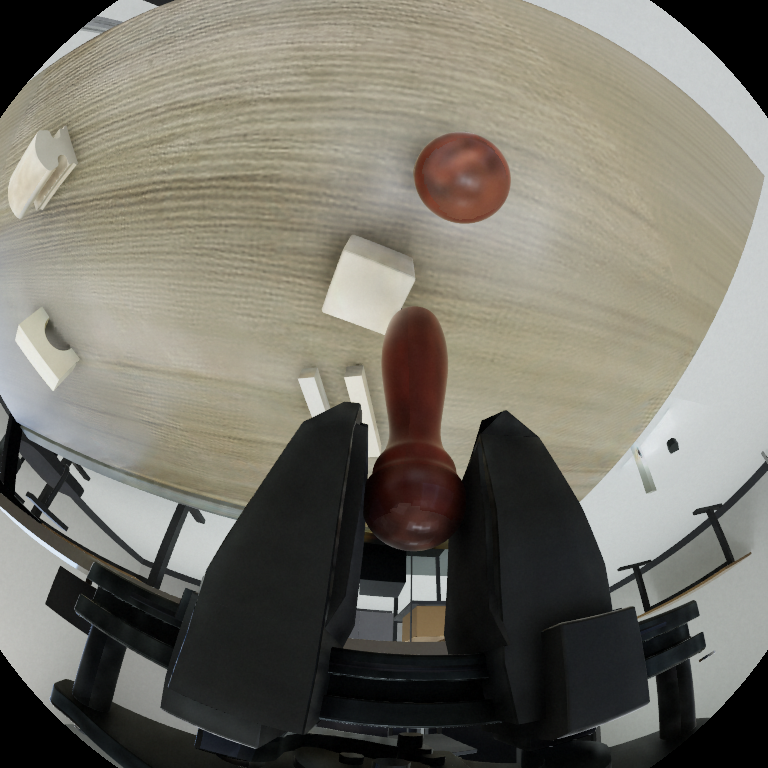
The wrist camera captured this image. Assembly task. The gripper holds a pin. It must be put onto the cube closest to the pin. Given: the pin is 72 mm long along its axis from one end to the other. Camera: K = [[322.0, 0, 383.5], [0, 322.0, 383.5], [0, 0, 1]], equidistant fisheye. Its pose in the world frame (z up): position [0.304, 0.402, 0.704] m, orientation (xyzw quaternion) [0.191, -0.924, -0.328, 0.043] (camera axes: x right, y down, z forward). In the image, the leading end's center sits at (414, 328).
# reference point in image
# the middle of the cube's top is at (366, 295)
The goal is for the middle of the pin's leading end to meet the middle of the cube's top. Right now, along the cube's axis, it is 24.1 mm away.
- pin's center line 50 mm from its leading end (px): (414, 444)
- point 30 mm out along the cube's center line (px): (357, 333)
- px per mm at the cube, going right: 2.6
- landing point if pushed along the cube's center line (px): (412, 299)

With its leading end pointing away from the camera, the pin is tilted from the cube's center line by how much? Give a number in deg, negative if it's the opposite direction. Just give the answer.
1

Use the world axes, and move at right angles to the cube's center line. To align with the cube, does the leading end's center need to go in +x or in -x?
+x

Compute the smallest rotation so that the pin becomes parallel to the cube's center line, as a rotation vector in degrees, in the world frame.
[-1, -2, 0]

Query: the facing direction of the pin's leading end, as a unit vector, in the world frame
[-0.04, 0.01, -1.00]

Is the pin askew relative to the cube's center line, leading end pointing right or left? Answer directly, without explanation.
right

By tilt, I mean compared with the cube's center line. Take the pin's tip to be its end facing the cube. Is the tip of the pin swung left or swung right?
It's swung right.
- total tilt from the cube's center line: 2°
